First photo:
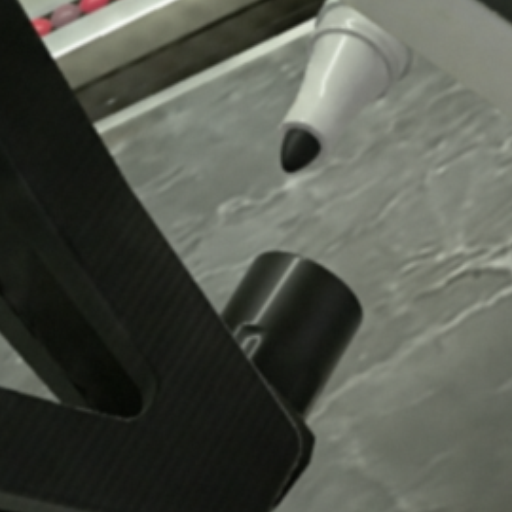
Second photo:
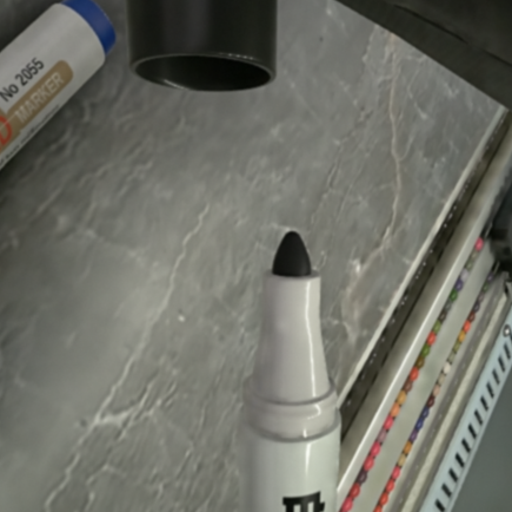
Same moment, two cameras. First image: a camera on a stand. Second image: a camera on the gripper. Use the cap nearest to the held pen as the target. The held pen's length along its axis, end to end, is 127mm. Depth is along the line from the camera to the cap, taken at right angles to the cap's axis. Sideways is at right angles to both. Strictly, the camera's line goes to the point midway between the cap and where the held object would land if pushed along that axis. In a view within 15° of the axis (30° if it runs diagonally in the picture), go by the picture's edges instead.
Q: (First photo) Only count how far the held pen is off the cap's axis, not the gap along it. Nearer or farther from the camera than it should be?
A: farther

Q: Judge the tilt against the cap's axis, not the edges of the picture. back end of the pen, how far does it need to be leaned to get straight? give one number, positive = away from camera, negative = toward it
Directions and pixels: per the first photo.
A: -6°

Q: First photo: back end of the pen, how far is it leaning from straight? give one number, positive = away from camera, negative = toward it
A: +6°

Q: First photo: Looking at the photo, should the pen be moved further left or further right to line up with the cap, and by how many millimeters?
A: Further right, 9 mm

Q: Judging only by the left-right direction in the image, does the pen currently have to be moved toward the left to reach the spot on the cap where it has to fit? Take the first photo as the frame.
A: No

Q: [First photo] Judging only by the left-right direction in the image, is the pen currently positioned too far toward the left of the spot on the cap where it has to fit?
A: Yes
